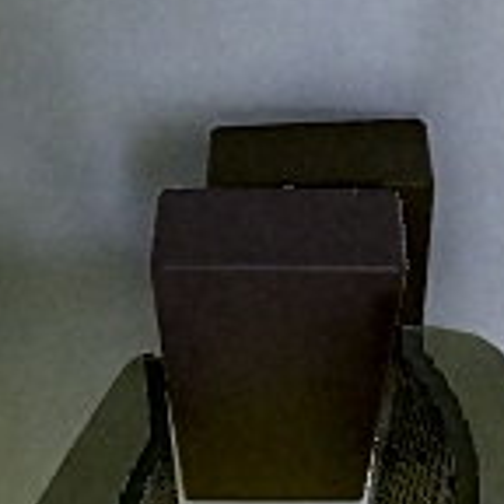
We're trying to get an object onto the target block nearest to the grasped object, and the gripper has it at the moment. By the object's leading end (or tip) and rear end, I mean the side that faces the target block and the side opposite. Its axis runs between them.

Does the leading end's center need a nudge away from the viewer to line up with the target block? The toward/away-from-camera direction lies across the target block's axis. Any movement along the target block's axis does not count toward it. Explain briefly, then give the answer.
Leading end at x=275, y=331, target block at x=325, y=328
Gap along the axis ≈ 4.1 mm
Pushed straight on, it lands at x=275, y=309
Its miss has a component of 20.4 px toward the viewer
Scale that way ≈ 4.2 px/mm
Offset = 20.4 / 4.2 = 4.9 mm
So: Yes

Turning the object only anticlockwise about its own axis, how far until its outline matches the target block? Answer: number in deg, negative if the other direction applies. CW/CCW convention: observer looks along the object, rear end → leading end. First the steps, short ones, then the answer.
Across its leading end, its midline runs from x=172, y=331 to x=378, y=332
Matched to the target block, that would run from x=173, y=335 to x=378, y=327
So it's rolled about 4° clockwise
So: 4

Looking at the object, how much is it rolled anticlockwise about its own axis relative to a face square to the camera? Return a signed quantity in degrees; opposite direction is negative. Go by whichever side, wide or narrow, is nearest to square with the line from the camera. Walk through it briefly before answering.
Across its leading end, its midline runs from x=172, y=331 to x=378, y=332
Square to the camera, that would run from x=173, y=331 to x=378, y=331
So it's rolled about 1° clockwise
So: -1

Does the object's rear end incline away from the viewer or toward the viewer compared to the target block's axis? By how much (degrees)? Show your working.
If it were straight, the object would be seen about 53° from end-on
It's seen about 54° from end-on
Its rear end leans 54 - 53 = 1° away from the viewer, so its leading end points toward the viewer
So: 1° away
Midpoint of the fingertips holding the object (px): x=275, y=356
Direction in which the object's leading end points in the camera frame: [0.00, -0.86, 0.51]
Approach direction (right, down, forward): [0.00, -0.85, 0.53]
